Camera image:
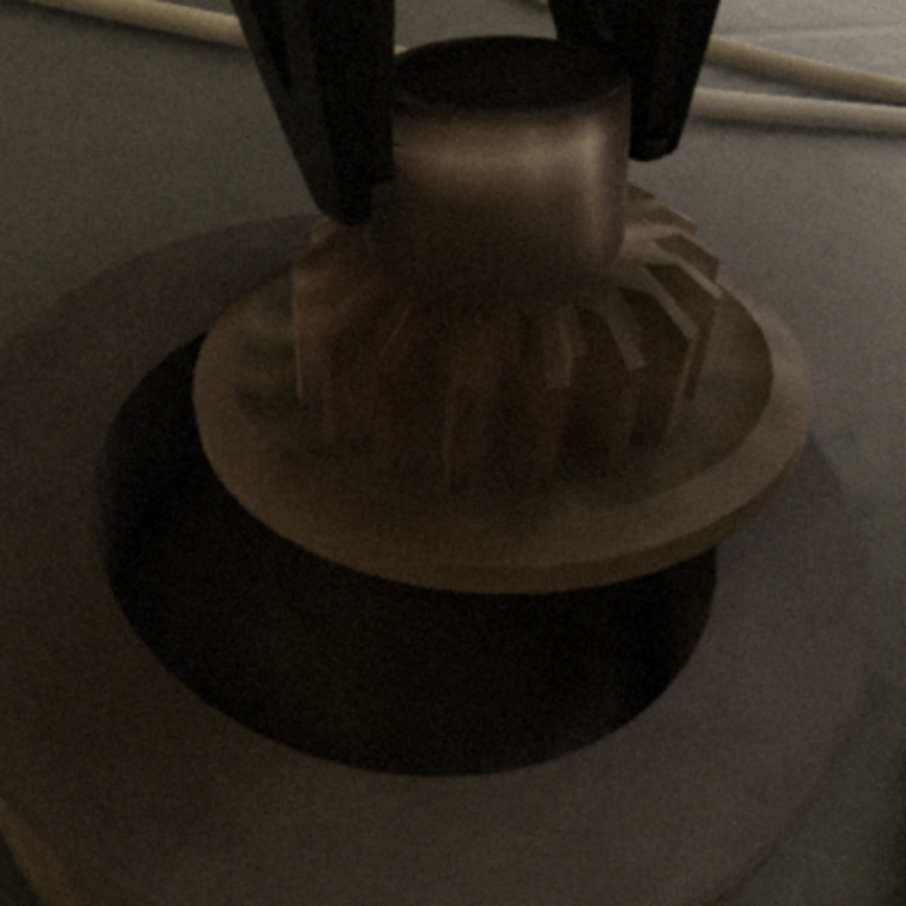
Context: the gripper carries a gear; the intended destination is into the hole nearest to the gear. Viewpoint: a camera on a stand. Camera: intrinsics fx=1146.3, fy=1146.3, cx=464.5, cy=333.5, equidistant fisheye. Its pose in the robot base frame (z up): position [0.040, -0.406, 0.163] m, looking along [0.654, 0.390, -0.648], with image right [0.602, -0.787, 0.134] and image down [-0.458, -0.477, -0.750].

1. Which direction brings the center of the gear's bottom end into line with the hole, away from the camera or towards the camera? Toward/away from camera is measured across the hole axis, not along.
towards

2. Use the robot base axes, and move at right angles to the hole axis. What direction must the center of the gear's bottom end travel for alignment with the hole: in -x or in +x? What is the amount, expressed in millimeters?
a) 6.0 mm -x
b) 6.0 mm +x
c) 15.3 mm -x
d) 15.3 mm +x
c

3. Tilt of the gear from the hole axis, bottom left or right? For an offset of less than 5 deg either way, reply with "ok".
right

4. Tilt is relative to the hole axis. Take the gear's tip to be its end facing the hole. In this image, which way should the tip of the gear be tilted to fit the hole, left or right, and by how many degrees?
Left, 10 degrees

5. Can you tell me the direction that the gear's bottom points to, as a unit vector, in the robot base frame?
[-0.02, -0.22, -0.98]

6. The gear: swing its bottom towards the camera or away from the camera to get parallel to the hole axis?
away

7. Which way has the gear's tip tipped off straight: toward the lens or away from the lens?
Toward the lens, by 7°.

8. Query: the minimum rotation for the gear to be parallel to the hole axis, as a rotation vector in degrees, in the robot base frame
[13, -1, 0]

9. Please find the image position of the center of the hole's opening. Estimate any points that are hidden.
(407, 495)

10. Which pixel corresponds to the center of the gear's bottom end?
(498, 391)

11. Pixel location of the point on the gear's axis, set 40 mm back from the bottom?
(493, 110)

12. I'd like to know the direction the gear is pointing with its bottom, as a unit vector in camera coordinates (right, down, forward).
[0.03, 0.84, 0.54]

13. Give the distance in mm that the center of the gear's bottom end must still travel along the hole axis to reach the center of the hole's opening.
9.9 mm

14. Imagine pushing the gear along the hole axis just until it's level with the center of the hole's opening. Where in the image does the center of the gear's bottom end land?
(487, 442)

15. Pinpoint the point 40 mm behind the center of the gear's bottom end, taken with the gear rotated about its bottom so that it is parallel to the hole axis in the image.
(552, 135)
